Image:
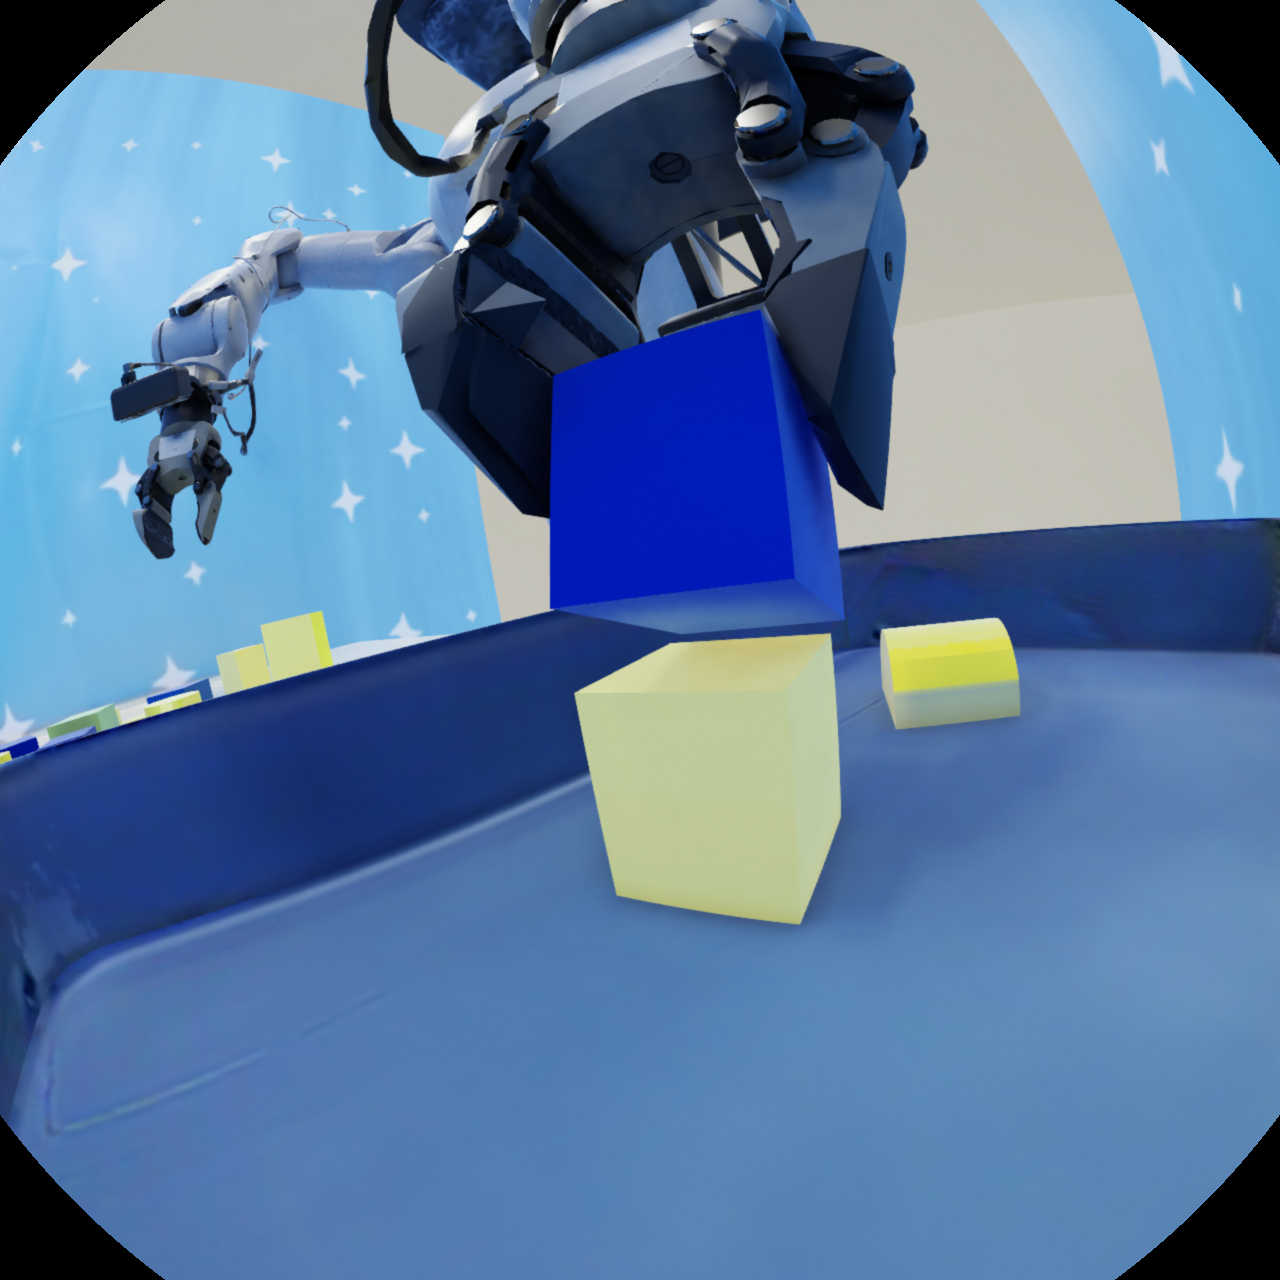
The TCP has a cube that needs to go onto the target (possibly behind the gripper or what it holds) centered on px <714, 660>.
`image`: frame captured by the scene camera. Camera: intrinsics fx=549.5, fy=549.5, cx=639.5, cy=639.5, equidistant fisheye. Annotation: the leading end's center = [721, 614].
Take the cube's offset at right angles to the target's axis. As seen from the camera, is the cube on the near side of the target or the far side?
near
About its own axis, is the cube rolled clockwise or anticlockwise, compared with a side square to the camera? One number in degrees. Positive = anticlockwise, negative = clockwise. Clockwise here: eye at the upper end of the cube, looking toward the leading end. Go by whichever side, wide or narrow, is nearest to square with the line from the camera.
-19.7
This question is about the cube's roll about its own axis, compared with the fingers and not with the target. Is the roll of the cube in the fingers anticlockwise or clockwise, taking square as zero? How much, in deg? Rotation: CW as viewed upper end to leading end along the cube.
anticlockwise, 0.8 degrees
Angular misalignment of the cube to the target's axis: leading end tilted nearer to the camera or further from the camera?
nearer
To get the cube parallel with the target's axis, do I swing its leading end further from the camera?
yes
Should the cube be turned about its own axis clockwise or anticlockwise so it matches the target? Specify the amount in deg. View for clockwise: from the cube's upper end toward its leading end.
clockwise, 2.3 degrees
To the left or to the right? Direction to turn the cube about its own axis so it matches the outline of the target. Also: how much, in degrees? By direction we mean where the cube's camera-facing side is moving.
left, 2.3 degrees
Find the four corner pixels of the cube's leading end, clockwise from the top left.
[550, 608], [794, 578], [844, 620], [681, 634]
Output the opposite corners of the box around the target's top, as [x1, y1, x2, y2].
[571, 632, 832, 693]
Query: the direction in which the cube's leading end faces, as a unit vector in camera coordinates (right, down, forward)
[0.03, 0.99, -0.10]
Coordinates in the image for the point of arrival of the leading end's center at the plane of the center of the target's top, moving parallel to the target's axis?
[728, 664]
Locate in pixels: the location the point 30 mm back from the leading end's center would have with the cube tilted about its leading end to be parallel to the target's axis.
[682, 385]
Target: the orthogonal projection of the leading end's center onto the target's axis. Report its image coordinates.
[707, 612]
